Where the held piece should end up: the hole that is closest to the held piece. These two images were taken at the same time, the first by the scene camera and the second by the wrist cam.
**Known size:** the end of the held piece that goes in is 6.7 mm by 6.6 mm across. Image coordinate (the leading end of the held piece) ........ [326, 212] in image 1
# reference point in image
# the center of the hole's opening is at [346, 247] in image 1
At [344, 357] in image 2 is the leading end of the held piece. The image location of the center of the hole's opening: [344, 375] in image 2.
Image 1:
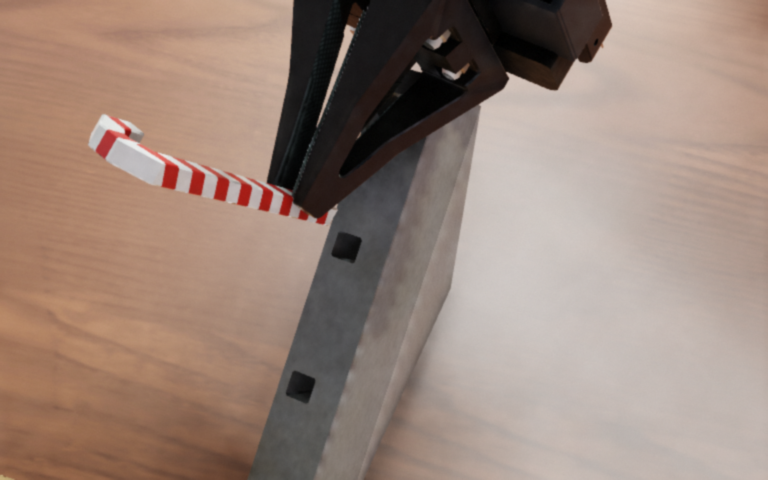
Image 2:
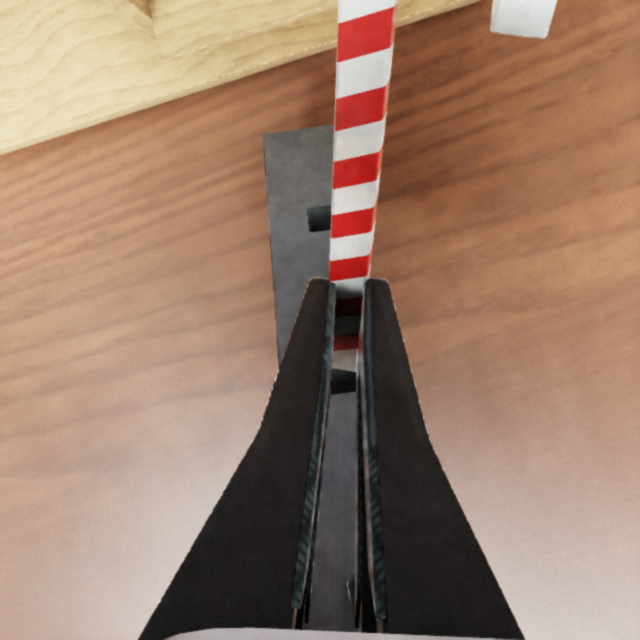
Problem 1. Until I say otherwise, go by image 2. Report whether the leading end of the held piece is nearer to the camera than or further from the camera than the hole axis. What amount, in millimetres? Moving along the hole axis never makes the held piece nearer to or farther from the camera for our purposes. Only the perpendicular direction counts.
10 mm nearer
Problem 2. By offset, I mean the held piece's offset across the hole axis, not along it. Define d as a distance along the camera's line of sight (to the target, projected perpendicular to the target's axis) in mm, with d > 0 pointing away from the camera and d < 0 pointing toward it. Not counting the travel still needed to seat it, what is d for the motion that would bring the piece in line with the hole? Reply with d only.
10
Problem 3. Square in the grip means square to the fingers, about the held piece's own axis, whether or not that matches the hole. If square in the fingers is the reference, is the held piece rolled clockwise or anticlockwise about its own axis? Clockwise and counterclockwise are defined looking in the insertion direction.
clockwise
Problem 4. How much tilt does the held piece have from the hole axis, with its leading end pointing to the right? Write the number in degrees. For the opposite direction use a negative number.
-6
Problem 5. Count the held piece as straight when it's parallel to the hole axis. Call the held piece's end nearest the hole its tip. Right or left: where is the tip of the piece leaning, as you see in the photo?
left
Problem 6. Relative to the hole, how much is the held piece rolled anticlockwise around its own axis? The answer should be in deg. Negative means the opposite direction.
-16
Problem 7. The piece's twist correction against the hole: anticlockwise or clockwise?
The twist correction is anticlockwise.
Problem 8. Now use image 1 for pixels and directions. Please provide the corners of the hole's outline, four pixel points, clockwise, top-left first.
[338, 230], [362, 238], [354, 264], [330, 255]
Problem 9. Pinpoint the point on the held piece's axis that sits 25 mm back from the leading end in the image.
[285, 202]
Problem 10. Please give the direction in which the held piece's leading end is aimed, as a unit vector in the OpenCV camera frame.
[0.44, 0.10, 0.89]
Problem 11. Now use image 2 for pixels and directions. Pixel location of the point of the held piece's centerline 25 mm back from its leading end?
[349, 281]
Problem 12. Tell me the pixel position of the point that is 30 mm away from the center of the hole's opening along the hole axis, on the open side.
[335, 302]
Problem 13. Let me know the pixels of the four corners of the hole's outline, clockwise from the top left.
[323, 361], [361, 357], [366, 390], [326, 395]
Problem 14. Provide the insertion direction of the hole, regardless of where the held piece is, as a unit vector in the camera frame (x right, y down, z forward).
[0.09, 0.57, 0.82]
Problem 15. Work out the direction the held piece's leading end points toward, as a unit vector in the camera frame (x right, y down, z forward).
[-0.01, 0.59, 0.81]
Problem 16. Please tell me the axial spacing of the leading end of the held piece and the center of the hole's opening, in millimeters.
24
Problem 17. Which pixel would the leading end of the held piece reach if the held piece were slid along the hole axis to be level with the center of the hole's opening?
[350, 411]
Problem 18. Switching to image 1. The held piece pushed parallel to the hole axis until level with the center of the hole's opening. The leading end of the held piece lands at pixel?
[354, 220]
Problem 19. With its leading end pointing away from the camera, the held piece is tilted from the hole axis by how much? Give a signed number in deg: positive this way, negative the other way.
-6
